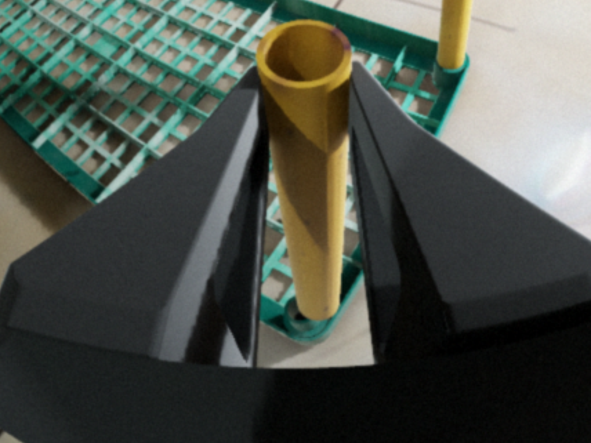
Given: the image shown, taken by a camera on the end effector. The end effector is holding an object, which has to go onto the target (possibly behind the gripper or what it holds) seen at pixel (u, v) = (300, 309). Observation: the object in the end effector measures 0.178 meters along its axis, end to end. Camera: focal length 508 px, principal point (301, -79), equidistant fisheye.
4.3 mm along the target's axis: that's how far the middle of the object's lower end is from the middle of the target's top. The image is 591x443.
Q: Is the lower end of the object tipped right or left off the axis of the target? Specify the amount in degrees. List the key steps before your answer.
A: Lower end at (318, 302)
50 mm back along its center line: (316, 269)
If it were straight, that would be at (306, 276)
The difference has a component of 10.1 px right
At about 2.55 px/mm, that's 10.1 / 2.55 = 4.0 mm
Its tail end leans asin(4.0 / 50) = 5° that way, so its lower end points left
Answer: left, 5 degrees
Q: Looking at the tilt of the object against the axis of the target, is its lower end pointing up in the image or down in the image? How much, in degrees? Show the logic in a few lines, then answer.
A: Lower end at (318, 302)
50 mm back along its center line: (316, 269)
If it were straight, that would be at (306, 276)
The difference has a component of 6.9 px up in the image
At about 2.27 px/mm, that's 6.9 / 2.27 = 3.0 mm
Its tail end leans asin(3.0 / 50) = 3° that way, so its lower end points down in the image
Answer: down, 3 degrees
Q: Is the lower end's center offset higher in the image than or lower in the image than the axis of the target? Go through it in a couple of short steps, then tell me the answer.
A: Lower end at (318, 302), target at (300, 309)
Gap along the axis ≈ 4.3 mm
Pushed straight on, it lands at (319, 304)
Its miss has a component of 4.4 px up in the image
Scale that way ≈ 1.86 px/mm
Offset = 4.4 / 1.86 = 2.4 mm
Answer: higher
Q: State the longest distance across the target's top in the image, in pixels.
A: 32 px
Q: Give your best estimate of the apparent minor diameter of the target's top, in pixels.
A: 28 px
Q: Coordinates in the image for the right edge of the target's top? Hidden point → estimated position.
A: (316, 308)
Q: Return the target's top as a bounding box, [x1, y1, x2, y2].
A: [284, 294, 316, 323]
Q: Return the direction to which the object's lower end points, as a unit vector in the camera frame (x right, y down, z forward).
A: [0.04, 0.86, 0.51]
